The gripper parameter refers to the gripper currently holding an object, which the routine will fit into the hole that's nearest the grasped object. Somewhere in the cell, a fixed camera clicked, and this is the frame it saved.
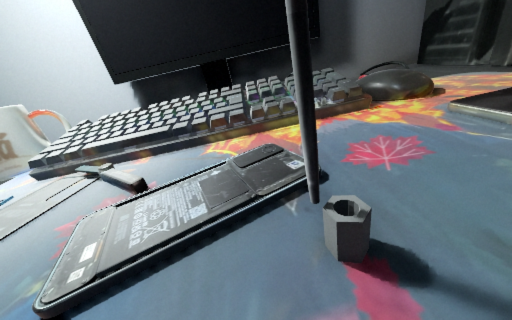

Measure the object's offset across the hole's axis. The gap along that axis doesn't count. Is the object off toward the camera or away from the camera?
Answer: away from the camera

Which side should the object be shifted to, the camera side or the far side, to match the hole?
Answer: The camera side, 3 mm.

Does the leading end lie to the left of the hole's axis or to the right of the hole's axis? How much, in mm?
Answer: Left, 11 mm

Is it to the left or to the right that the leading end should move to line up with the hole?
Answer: Right

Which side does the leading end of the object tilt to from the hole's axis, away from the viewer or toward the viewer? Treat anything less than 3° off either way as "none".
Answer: none
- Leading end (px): (315, 201)
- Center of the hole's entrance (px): (346, 207)
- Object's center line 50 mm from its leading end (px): (302, 69)
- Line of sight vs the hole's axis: 48.6°
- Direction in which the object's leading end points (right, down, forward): [0.21, 0.87, 0.44]
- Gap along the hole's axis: 1 mm
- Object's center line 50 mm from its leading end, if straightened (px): (302, 69)
